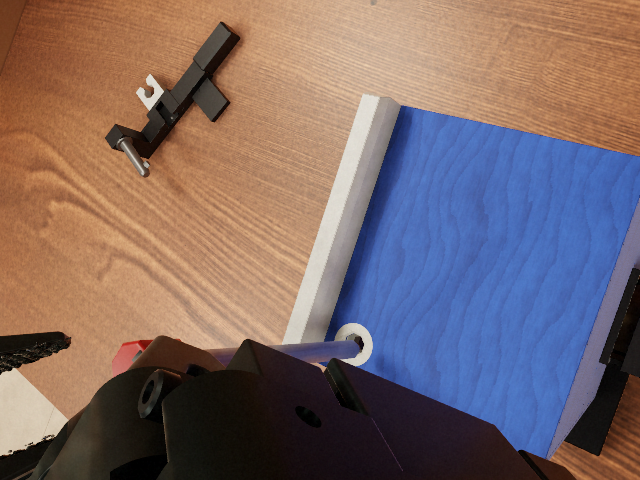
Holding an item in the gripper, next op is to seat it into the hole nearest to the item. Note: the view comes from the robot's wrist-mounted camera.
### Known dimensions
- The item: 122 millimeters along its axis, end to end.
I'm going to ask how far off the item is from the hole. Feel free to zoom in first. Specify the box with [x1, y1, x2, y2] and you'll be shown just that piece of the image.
[320, 300, 420, 400]
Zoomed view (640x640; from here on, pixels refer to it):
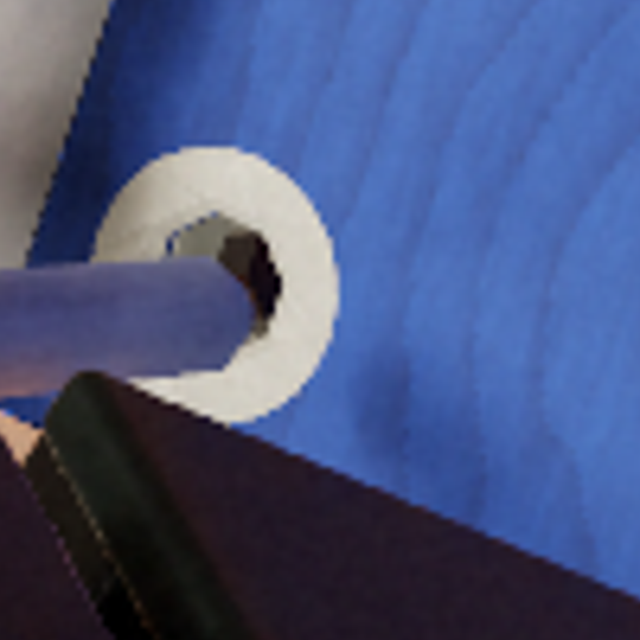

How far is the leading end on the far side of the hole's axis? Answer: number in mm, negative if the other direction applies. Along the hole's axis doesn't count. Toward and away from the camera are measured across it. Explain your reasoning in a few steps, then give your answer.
Leading end at [230, 312], hole at [211, 285]
Gap along the axis ≈ 9.7 mm
Pushed straight in, it lands at [295, 303]
Its miss has a component of 80.6 px towards the camera
Scale that way ≈ 13.79 px/mm
Offset = 80.6 / 13.79 = 5.8 mm
Answer: -5.8
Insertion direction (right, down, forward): [0.49, 0.10, 0.87]
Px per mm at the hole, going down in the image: 15.4
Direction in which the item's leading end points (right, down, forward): [0.47, 0.12, 0.87]
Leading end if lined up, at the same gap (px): [144, 293]
